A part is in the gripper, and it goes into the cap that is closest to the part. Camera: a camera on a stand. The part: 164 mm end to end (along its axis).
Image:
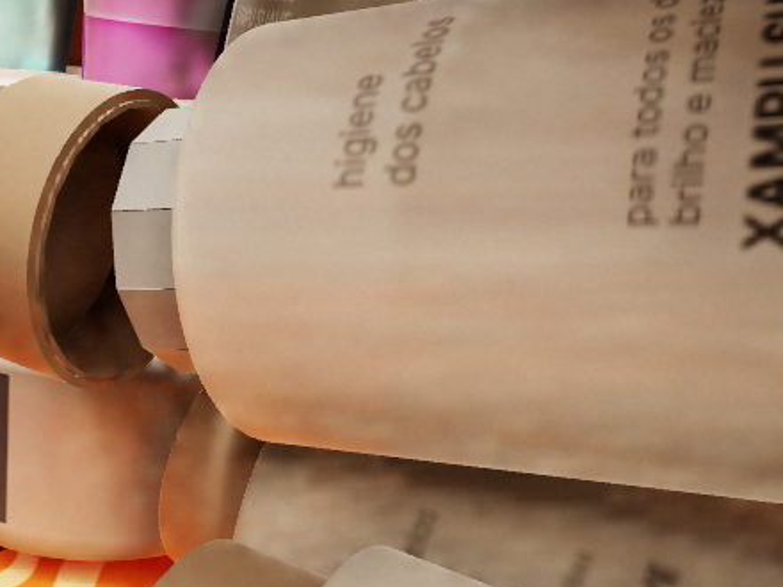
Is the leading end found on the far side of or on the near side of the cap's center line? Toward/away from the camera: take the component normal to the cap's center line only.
Far side
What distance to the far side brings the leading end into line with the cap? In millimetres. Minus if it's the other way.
-5.7
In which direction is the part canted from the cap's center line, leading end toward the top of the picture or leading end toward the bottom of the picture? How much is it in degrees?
12 deg down
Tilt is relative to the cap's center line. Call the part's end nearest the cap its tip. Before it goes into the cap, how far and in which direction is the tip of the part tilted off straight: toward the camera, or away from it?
4° away from the camera
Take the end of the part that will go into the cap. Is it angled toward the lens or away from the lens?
Away from the lens
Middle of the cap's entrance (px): (133, 247)
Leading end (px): (190, 242)
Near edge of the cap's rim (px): (47, 226)
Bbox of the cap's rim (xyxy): [43, 108, 205, 376]
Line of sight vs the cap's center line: 56 deg
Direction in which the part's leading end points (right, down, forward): [-0.85, -0.08, 0.52]
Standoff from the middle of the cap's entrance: 6.3 mm
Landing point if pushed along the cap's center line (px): (157, 234)
